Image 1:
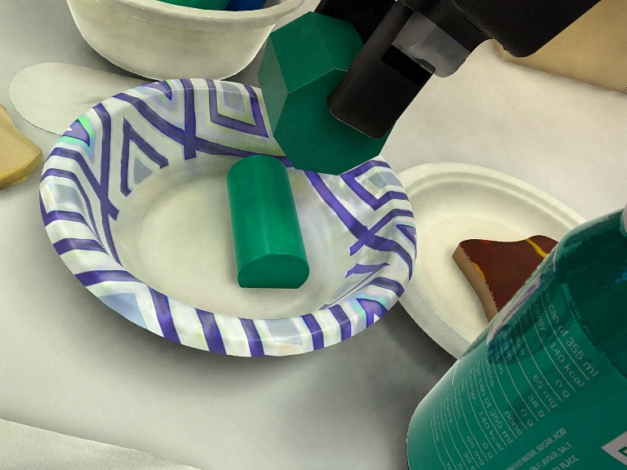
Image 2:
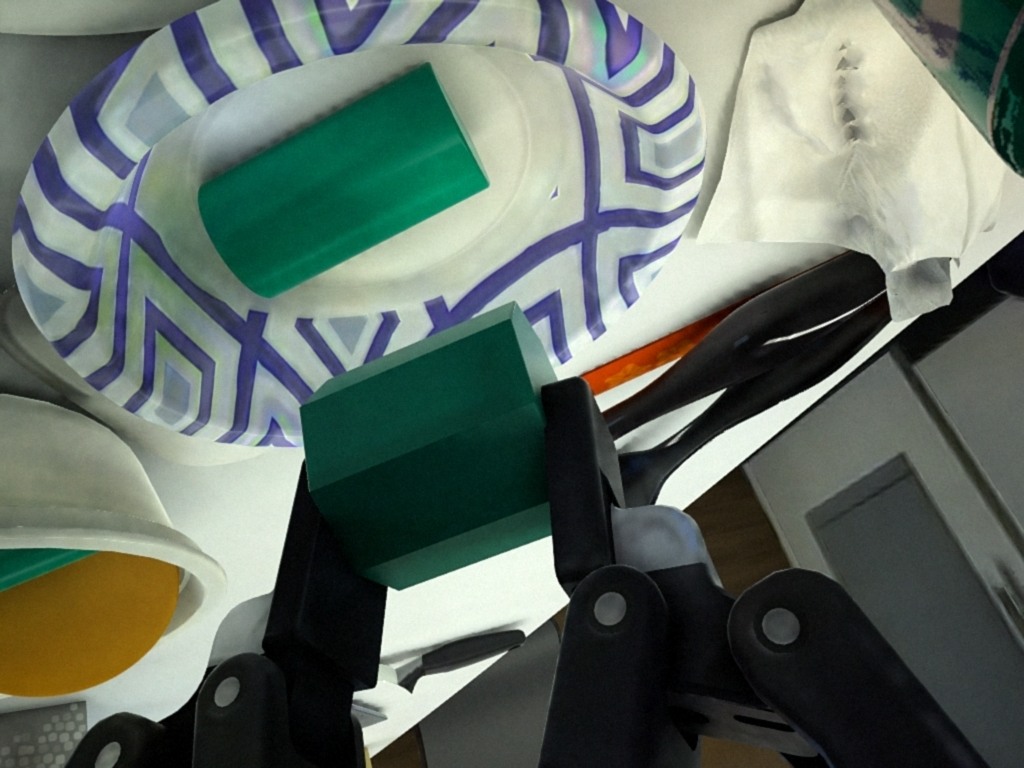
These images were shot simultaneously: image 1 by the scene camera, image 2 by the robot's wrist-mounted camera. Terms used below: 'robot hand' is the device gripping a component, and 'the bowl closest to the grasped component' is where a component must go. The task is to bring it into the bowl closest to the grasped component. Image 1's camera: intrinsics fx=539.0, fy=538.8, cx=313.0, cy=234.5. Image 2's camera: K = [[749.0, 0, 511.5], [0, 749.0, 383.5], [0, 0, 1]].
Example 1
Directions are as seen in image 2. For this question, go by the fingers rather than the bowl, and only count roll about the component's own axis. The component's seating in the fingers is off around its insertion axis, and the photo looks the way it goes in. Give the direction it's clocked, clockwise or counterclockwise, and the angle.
clockwise, 2°
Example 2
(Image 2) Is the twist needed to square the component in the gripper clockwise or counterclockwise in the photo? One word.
counterclockwise
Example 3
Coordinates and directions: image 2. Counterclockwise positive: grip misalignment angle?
-2°
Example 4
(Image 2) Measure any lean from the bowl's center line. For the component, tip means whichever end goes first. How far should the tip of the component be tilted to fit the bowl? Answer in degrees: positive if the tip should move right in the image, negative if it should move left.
-3°
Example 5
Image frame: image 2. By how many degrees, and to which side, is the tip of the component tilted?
3° to the right
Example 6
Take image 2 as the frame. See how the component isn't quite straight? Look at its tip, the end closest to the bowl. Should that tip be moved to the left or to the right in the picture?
Left
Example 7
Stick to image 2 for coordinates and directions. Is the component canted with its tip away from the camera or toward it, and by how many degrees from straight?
Tip away from the camera, 3°
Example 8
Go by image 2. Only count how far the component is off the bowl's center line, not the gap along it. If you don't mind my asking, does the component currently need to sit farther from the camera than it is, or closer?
farther
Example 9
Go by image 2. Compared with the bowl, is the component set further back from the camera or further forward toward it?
Further forward
